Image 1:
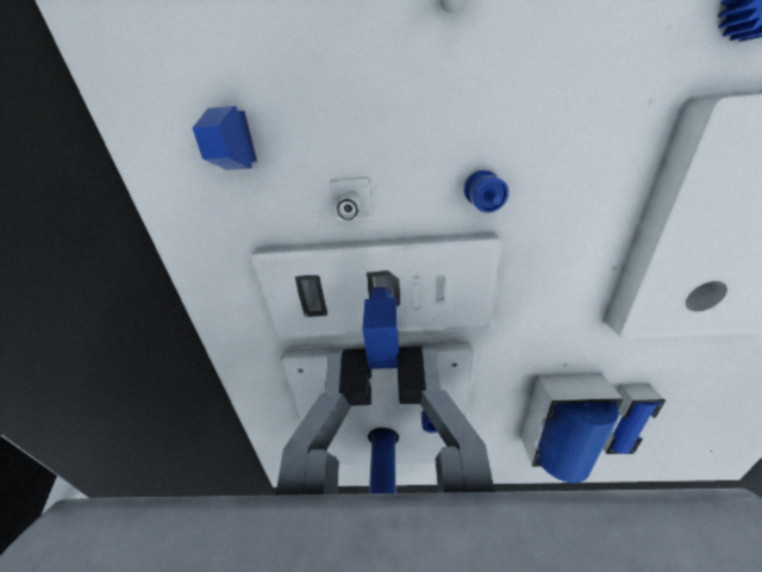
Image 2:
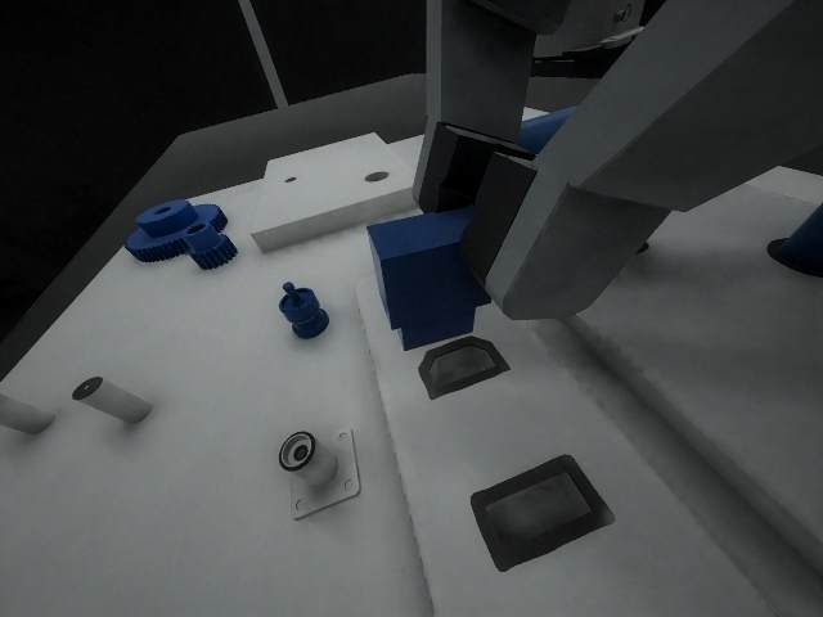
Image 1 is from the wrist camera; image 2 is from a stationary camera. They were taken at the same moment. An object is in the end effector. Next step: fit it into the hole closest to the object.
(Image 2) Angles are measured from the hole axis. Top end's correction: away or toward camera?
toward
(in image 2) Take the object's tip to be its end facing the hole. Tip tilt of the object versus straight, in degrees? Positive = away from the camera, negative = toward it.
-2°
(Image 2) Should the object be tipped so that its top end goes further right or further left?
left
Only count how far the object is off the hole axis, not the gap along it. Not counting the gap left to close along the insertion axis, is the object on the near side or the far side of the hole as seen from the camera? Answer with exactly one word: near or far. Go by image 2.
near
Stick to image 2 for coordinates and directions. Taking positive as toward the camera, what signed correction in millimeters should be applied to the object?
-1.8 mm
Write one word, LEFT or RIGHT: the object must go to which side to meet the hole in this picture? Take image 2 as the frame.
RIGHT
